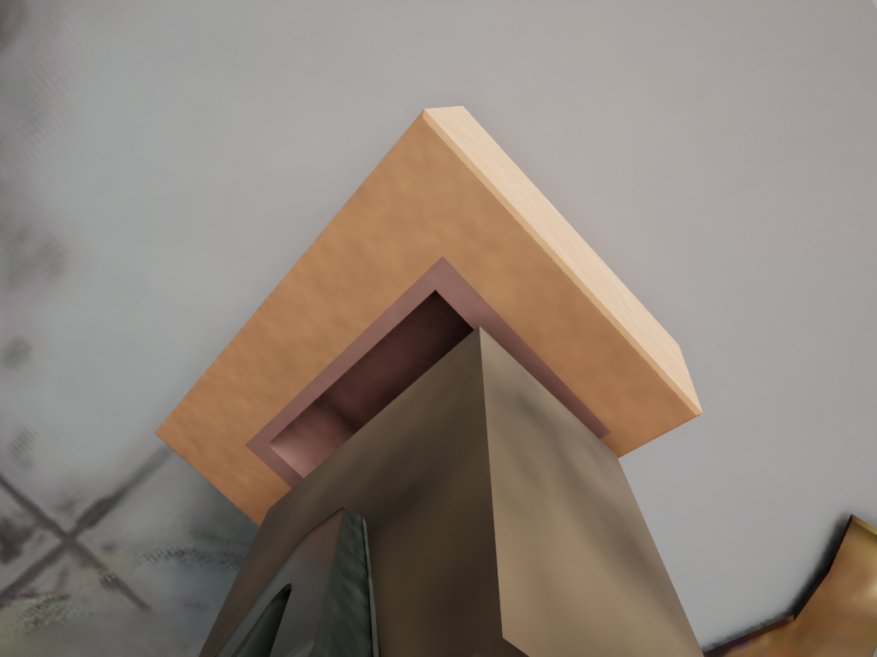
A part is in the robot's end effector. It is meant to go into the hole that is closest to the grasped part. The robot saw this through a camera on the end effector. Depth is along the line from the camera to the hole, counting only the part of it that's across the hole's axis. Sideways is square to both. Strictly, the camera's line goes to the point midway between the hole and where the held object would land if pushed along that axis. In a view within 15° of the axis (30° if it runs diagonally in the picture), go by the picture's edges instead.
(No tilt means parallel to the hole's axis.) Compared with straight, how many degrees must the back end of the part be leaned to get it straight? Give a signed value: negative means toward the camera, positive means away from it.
+5°

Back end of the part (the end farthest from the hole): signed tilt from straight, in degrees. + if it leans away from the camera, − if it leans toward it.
-5°

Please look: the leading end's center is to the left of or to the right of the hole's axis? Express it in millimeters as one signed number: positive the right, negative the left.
12.8

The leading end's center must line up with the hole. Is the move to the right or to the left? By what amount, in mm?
12.8 mm left

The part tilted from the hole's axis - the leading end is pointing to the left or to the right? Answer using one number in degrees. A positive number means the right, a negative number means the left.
-12

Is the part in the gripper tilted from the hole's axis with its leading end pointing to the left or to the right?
Left

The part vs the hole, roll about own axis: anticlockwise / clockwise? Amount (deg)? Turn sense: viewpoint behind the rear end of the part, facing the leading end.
1 degree clockwise
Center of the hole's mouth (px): (403, 439)
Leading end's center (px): (434, 483)
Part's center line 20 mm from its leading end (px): (429, 545)
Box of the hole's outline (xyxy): [266, 289, 574, 548]
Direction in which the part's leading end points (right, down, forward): [0.04, -0.42, 0.91]
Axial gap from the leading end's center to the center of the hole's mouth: 10.5 mm
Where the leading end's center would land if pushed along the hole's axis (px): (444, 458)
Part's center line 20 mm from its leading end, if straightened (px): (409, 543)
